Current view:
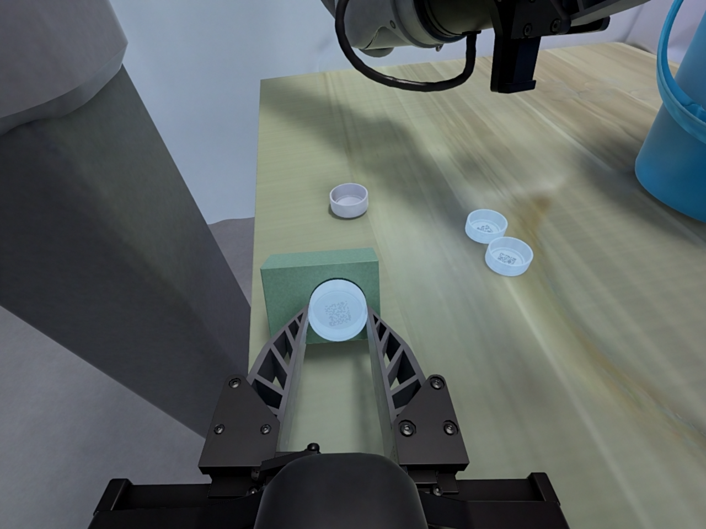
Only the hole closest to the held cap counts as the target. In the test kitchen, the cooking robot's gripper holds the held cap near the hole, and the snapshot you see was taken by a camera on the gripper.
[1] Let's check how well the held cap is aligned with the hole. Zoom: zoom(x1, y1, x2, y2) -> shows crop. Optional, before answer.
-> zoom(280, 250, 390, 360)
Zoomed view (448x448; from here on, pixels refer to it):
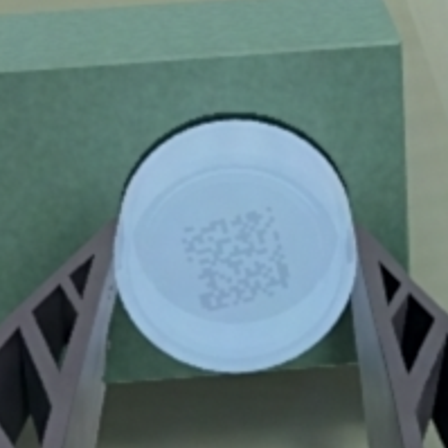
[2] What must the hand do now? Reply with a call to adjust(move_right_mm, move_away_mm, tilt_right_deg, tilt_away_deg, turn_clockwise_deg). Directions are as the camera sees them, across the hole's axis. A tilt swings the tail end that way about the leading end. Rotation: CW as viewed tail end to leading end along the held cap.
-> adjust(-0.1, -0.1, 0, 1, 0)
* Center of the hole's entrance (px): (235, 221)
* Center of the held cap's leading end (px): (235, 228)
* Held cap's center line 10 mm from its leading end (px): (235, 259)
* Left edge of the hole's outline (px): (118, 223)
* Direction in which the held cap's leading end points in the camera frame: [-0.04, -0.28, 0.96]
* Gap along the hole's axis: 2.2 mm
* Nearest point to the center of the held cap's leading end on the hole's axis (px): (235, 228)
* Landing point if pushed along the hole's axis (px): (235, 222)
